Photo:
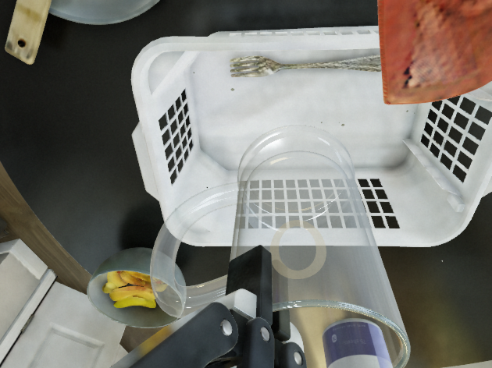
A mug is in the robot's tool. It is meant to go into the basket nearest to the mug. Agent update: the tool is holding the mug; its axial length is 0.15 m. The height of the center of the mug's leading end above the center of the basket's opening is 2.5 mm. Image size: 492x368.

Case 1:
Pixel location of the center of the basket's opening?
(319,163)
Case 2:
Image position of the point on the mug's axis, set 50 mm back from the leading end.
(297,214)
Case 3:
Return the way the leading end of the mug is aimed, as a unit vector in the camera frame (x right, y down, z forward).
[0.07, -0.60, 0.80]
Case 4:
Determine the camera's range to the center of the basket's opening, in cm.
27.4 cm
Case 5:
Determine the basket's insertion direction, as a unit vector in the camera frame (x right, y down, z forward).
[0.05, -0.59, 0.81]
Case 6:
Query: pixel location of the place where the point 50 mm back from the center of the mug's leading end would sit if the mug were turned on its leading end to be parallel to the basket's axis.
(299,214)
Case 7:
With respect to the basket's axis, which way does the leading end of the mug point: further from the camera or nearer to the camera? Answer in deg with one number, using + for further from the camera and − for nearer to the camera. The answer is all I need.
-1
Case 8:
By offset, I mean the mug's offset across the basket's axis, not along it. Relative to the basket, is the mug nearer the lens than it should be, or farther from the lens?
Farther
